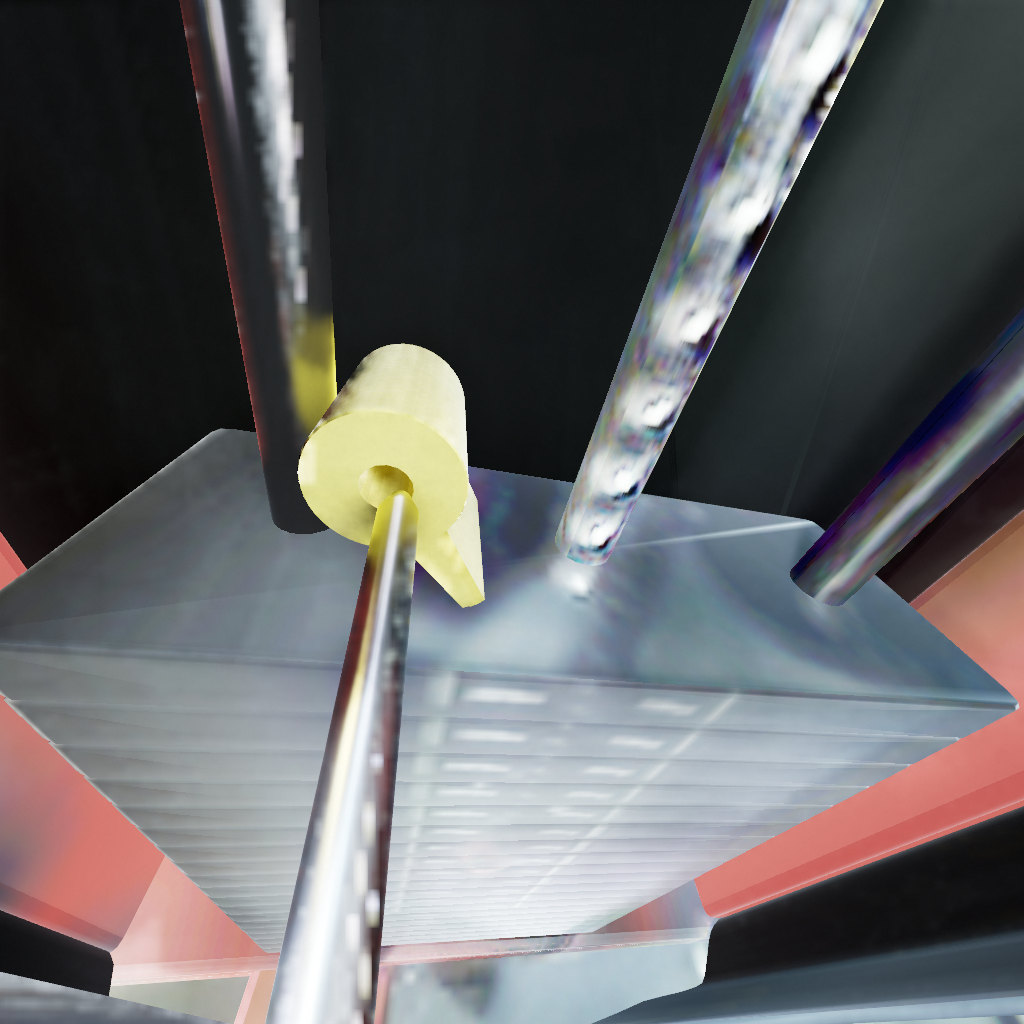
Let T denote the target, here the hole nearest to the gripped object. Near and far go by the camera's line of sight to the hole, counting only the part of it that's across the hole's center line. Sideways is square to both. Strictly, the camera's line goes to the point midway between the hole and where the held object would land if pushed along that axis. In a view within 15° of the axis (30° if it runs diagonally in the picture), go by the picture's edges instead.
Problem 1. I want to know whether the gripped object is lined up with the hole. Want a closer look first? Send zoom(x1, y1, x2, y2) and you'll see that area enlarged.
zoom(310, 420, 500, 610)
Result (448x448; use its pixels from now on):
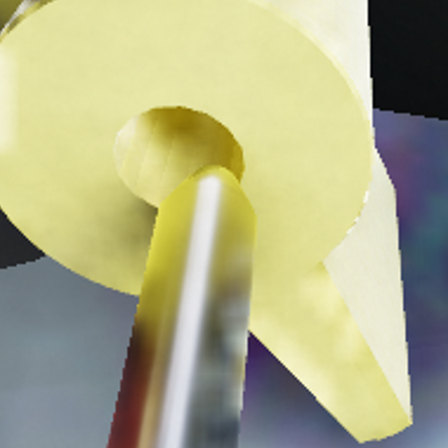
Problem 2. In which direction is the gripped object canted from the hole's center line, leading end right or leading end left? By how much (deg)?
left, 2°
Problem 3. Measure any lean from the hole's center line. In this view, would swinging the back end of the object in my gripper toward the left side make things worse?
No
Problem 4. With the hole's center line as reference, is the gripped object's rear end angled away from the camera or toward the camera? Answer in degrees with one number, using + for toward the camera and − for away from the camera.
-4
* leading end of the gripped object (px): (213,183)
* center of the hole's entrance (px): (180,161)
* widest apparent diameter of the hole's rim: 133 px
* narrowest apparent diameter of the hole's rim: 103 px
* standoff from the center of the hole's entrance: 3.0 mm
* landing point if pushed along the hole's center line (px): (217,164)
